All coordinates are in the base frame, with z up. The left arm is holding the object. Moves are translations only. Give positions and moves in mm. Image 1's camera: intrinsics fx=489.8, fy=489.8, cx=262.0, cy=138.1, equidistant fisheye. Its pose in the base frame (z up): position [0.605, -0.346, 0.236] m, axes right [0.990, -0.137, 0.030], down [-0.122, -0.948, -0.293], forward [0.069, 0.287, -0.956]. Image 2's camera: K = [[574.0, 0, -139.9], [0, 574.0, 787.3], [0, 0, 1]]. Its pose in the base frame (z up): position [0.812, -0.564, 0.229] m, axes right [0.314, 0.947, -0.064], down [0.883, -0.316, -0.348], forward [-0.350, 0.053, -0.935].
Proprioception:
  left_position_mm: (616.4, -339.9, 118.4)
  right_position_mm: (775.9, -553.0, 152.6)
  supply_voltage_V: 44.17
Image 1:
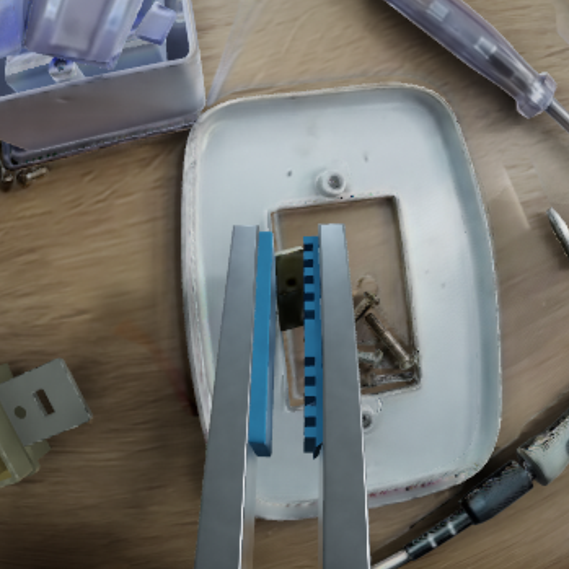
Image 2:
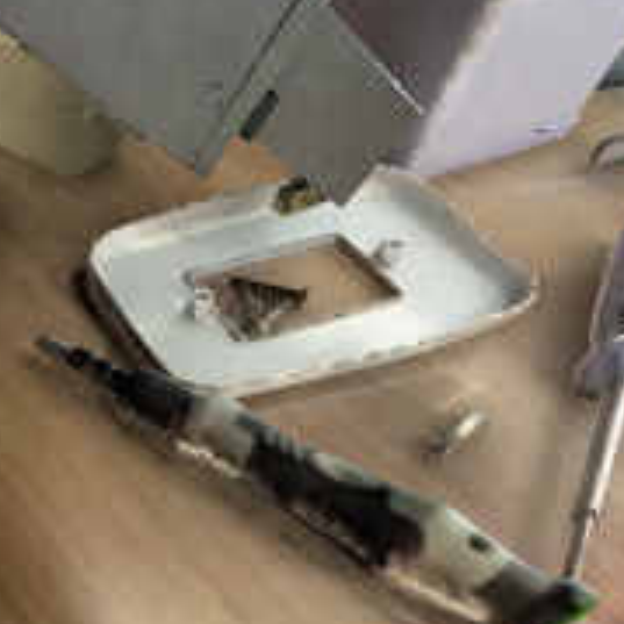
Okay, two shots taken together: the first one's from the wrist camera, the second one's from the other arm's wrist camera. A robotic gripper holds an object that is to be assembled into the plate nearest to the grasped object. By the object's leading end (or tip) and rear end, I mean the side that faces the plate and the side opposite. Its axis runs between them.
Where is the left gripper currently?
(616.4, -339.9, 118.4)
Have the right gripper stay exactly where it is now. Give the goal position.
(775.9, -553.0, 152.6)
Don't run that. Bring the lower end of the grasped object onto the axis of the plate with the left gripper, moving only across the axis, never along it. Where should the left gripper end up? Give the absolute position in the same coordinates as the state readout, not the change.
(633.7, -347.1, 118.4)
